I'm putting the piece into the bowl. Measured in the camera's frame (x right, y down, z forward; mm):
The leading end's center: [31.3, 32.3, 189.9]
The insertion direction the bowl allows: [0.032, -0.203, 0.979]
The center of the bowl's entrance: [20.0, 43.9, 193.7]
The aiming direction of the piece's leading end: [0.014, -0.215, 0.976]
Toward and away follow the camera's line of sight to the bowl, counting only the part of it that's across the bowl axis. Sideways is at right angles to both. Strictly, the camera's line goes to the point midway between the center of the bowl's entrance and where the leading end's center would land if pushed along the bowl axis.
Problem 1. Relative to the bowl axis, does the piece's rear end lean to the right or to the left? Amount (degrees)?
0.8° right

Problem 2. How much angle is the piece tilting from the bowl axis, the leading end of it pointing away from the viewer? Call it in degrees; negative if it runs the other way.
-1.0

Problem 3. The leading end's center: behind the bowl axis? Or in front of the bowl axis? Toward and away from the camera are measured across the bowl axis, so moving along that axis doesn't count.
In front

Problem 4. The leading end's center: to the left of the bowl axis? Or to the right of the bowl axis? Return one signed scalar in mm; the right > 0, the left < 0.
+14.0
